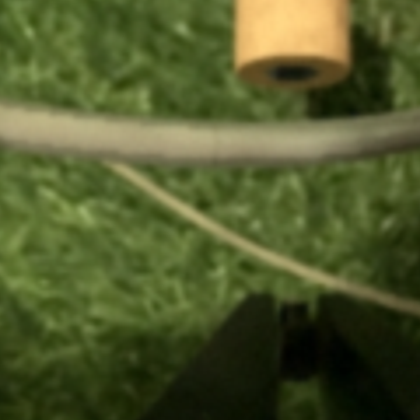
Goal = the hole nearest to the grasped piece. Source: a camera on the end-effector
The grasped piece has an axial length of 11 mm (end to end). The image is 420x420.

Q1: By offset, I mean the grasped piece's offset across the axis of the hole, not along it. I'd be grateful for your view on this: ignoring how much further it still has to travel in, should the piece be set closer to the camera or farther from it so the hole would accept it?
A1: farther
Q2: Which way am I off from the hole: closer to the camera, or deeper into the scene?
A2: Closer to the camera.
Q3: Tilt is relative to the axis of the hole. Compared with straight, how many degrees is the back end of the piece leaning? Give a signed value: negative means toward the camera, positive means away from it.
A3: +15°
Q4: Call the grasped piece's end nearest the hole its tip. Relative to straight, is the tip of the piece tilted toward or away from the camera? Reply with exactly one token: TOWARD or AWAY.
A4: TOWARD
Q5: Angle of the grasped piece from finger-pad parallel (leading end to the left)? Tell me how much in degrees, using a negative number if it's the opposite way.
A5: 0
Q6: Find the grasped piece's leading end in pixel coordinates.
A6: (294, 300)
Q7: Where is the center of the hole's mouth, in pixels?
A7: (292, 73)
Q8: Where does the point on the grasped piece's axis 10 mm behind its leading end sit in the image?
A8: (293, 363)
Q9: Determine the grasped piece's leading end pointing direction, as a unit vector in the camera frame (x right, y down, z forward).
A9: [0.01, -0.99, -0.12]
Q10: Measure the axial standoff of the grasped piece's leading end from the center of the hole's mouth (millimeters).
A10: 37.2
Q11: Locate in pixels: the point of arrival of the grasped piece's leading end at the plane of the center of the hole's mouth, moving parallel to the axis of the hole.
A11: (294, 65)
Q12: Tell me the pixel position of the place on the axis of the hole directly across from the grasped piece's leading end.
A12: (292, 300)
